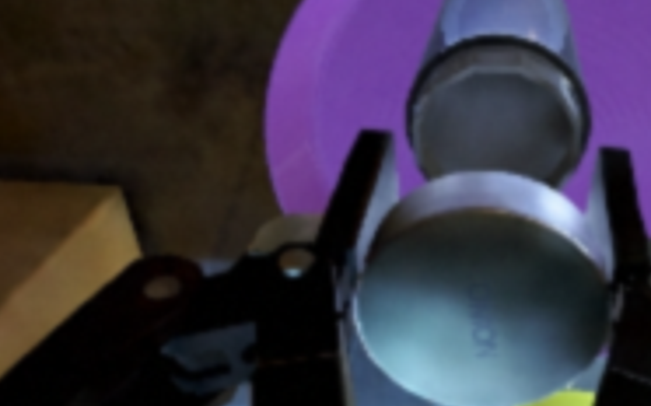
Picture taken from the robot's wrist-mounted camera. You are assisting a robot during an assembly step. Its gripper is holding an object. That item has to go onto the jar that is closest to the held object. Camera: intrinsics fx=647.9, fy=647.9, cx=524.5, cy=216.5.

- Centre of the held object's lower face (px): (486, 276)
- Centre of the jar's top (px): (497, 146)
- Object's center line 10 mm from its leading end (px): (483, 310)
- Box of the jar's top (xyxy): [411, 64, 582, 217]
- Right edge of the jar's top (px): (581, 152)
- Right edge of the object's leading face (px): (603, 284)
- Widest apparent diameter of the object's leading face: 237 px
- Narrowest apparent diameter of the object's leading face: 193 px
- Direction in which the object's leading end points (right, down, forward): [-0.01, -0.50, 0.87]
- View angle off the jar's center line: 26.9°
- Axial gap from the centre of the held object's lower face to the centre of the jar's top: 0.0332 m
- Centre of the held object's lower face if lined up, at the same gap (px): (491, 232)
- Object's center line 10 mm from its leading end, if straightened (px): (483, 313)
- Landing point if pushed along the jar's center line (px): (492, 185)

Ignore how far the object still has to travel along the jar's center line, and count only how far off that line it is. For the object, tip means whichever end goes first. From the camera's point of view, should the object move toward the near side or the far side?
Toward the near side.

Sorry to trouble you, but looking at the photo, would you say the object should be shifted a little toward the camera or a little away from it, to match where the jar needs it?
toward

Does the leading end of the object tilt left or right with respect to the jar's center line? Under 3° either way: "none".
none

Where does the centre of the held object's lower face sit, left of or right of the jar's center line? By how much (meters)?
Left, 0.0004 m
